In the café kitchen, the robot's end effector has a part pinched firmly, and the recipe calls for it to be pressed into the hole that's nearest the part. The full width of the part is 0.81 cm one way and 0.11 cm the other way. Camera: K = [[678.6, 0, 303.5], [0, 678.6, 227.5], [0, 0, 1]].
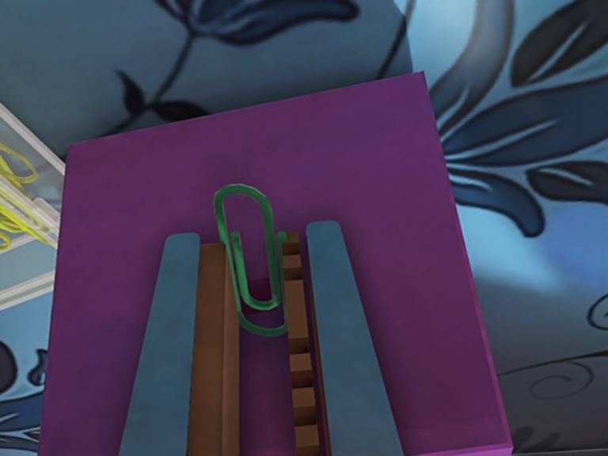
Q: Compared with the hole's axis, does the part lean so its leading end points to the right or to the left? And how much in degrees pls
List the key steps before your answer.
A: Leading end at (265, 334)
20 mm back along its center line: (253, 242)
If it were straight, that would be at (222, 276)
The difference has a component of 27.4 px to the right
At about 8.36 px/mm, that's 27.4 / 8.36 = 3.3 mm
Its back end leans asin(3.3 / 20) = 9° that way, so its leading end points to the left
Answer: 9° left

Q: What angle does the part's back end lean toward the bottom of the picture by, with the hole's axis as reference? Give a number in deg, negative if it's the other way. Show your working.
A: Leading end at (265, 334)
20 mm back along its center line: (253, 242)
If it were straight, that would be at (222, 276)
The difference has a component of 34.7 px toward the top of the picture
At about 7.8 px/mm, that's 34.7 / 7.8 = 4.4 mm
Its back end leans asin(4.4 / 20) = 13° that way, so its leading end points toward the bottom of the picture
Answer: -13

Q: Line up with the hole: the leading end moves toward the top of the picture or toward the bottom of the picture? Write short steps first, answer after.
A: Leading end at (265, 334), hole at (236, 299)
Gap along the axis ≈ 1.1 mm
Pushed straight in, it lands at (267, 337)
Its miss has a component of 40.3 px toward the bottom of the picture
Scale that way ≈ 6.57 px/mm
Offset = 40.3 / 6.57 = 6.1 mm
Answer: up

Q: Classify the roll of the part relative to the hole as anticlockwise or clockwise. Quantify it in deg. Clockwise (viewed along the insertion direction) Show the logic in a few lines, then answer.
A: Across its leading end, its midline runs from (244, 331) to (286, 337)
Matched to the hole, that would run from (244, 336) to (286, 332)
So it's rolled about 14° clockwise
Answer: 14° clockwise

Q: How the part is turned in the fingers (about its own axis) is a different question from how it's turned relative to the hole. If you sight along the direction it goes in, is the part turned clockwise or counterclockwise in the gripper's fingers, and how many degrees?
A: Clockwise, 15 degrees
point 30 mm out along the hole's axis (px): (158, 195)
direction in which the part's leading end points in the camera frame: [0.03, 0.66, 0.75]
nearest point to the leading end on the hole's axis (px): (234, 296)
